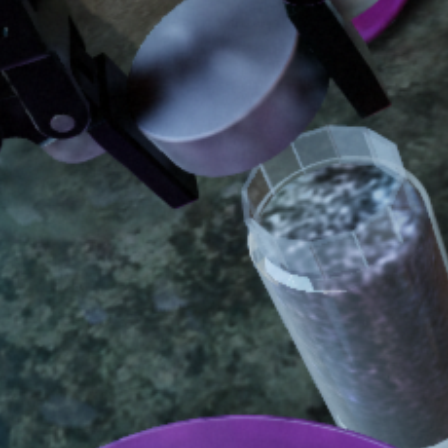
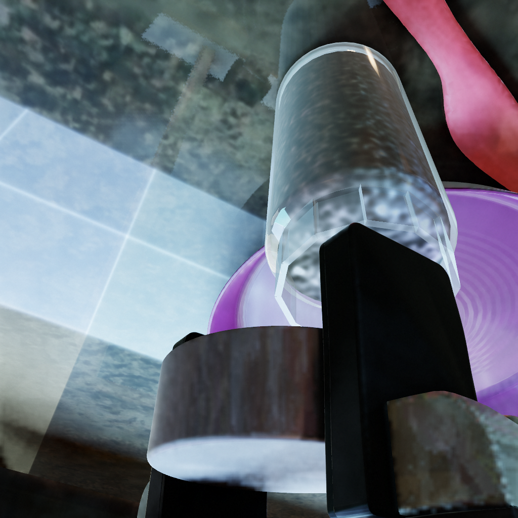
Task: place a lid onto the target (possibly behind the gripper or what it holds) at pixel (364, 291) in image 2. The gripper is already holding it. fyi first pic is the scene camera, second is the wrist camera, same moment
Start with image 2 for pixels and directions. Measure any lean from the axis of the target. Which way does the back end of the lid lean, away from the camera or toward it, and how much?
Away from the camera, 14 degrees.
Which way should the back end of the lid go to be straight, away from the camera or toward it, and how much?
Toward the camera, 14 degrees.
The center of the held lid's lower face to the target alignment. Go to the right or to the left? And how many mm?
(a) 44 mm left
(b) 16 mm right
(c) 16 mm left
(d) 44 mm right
b
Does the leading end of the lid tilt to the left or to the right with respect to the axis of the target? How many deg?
right, 1°
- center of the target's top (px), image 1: (319, 182)
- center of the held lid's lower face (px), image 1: (241, 94)
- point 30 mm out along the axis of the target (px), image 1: (278, 83)
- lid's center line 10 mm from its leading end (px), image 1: (218, 68)
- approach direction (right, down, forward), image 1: [0.43, 0.69, 0.58]
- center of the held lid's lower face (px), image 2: (286, 379)
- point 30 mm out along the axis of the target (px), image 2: (384, 429)
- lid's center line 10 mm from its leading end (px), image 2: (285, 439)
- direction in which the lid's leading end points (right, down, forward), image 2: [0.04, -0.83, 0.55]
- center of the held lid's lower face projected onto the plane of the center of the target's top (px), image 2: (288, 290)
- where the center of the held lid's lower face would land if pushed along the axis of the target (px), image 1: (270, 159)
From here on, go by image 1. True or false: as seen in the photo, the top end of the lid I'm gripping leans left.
True
